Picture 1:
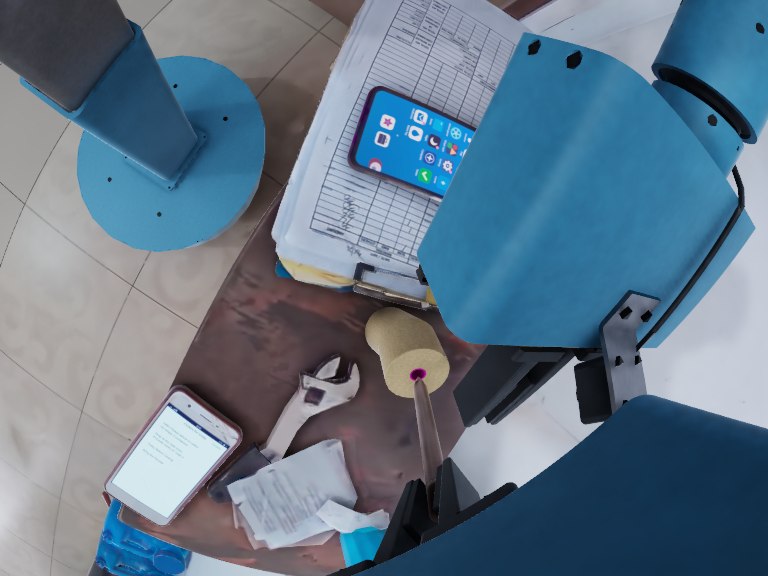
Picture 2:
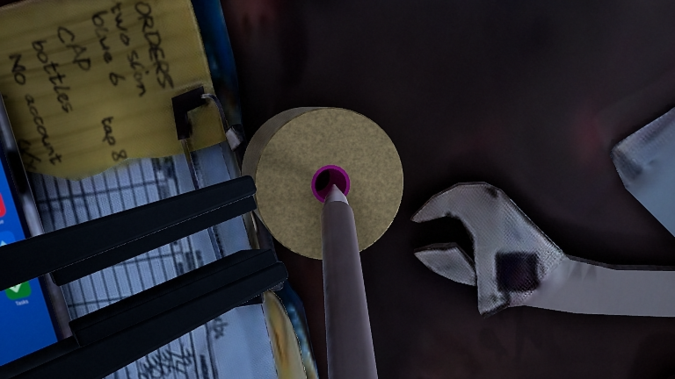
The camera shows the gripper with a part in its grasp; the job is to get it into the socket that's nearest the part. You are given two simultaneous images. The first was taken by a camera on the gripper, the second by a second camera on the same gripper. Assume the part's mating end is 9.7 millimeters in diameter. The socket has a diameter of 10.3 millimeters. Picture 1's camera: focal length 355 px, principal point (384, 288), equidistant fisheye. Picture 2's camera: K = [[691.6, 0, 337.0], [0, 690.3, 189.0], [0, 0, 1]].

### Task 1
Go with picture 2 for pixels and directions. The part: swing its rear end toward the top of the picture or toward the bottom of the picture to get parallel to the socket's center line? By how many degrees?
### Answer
18° up

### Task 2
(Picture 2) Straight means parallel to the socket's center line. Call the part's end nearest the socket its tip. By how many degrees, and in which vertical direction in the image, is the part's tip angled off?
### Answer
18° up

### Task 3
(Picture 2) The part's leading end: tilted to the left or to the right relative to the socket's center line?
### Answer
right

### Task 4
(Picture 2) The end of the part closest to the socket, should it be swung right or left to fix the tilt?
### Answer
It should be swung left.

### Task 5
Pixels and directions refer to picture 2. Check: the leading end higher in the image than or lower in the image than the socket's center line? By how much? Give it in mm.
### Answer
0 mm

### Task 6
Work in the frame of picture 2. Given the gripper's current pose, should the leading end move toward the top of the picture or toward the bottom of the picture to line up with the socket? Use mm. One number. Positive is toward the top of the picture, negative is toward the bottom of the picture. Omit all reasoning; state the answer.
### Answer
0
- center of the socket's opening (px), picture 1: (417, 374)
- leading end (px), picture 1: (418, 377)
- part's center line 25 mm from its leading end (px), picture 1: (420, 391)
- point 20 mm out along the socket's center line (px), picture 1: (424, 393)
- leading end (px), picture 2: (333, 185)
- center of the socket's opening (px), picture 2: (330, 184)
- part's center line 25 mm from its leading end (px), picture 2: (337, 222)
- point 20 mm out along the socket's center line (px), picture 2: (345, 192)
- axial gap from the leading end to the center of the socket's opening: 2 mm
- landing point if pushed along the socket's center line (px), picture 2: (332, 184)
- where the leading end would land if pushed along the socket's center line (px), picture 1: (417, 375)
